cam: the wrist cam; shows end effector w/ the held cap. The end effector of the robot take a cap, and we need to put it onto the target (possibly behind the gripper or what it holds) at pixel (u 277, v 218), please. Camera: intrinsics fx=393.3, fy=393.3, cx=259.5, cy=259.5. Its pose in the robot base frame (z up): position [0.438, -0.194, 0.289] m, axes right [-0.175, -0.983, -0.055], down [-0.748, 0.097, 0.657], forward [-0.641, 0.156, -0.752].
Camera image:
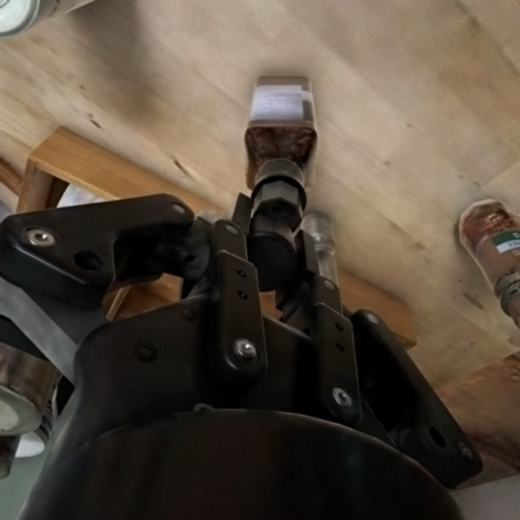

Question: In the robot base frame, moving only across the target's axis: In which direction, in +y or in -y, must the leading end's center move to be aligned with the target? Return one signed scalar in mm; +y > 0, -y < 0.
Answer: -6.5
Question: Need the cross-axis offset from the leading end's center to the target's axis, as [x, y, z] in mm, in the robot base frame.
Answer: [4.1, -6.5, 0.0]
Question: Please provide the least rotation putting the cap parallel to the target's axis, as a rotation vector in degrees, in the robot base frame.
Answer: [-5, -13, 0]
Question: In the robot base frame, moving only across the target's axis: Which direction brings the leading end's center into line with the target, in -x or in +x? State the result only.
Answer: +x
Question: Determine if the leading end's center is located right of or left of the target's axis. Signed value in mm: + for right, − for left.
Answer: -5.6
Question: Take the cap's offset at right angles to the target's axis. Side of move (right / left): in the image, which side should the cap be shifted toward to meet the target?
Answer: Right
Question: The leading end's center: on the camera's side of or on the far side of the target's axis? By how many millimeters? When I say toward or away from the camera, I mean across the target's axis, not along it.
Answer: far side, 5.3 mm
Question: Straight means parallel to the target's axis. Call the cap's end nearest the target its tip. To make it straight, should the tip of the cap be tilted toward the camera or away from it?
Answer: The tip should be tilted 13° toward the camera.
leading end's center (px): (263, 243)
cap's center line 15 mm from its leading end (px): (263, 260)
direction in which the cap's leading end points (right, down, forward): [0.01, -0.47, 0.88]
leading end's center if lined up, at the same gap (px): (277, 234)
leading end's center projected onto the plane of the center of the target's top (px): (264, 227)
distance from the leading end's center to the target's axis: 7.7 mm
